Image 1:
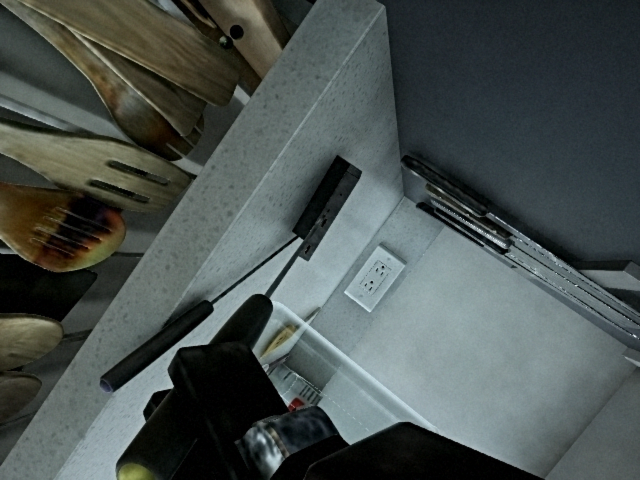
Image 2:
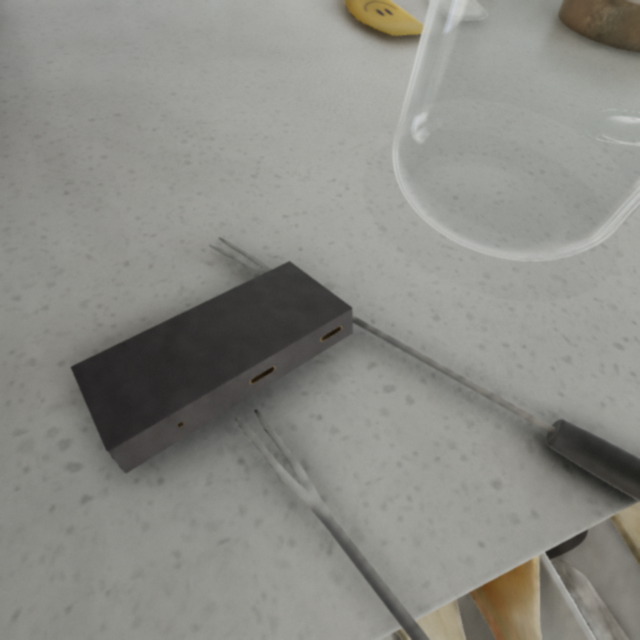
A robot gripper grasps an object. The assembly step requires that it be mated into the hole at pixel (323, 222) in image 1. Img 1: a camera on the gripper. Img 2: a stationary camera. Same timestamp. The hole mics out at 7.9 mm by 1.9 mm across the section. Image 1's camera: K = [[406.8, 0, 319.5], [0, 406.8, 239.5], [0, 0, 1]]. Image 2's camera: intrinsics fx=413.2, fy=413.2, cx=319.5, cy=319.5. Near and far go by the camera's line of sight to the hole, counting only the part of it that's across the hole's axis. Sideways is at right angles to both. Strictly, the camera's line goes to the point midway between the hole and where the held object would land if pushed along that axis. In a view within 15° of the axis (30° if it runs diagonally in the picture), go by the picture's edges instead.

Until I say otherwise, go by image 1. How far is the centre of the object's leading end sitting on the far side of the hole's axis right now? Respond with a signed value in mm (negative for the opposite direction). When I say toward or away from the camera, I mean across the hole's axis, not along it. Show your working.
Image 1: leading end at (326,212), hole at (323,222)
Image 2: leading end at (246,414), hole at (262,375)
Let g be the gap along the axis, d the offset away from image 1's camera, and s the offset to the right in image 1
s ≈ -2.2 mm
In image 1 it looks -7.5 mm out along the axis: 0.31 g + 0.95 d + 0.01 s = -7.5
In image 2 it looks 4.8 mm out along the axis: 0.79 g + 0.16 d - 0.59 s = 4.8
Solving: g = 6.5 mm, d = -10.0 mm
Answer: -10.0
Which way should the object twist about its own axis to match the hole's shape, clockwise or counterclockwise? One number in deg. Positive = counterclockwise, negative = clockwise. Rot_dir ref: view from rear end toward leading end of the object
17
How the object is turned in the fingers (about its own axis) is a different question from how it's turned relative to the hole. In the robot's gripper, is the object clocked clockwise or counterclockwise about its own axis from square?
Clockwise
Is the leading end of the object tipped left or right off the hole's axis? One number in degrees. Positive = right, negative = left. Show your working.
Leading end at (326,212)
50 mm back along its center line: (312,231)
If it were straight, that would be at (314,232)
The difference has a component of 2.5 px left
At about 1.65 px/mm, that's 2.5 / 1.65 = 1.5 mm
Its rear end leans asin(1.5 / 50) = 2° that way, so its leading end points right
Answer: 2
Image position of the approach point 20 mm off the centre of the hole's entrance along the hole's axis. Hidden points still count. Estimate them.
(319,230)
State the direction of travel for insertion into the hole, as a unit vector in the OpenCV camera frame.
[0.15, -0.31, 0.94]
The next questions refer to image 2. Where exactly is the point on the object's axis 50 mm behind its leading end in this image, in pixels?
(375,581)
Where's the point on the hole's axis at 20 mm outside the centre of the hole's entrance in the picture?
(304,421)
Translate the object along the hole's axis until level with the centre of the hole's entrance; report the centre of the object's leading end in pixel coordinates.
(234,399)
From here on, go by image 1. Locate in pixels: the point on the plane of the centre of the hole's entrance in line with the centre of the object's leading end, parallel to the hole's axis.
(327,210)
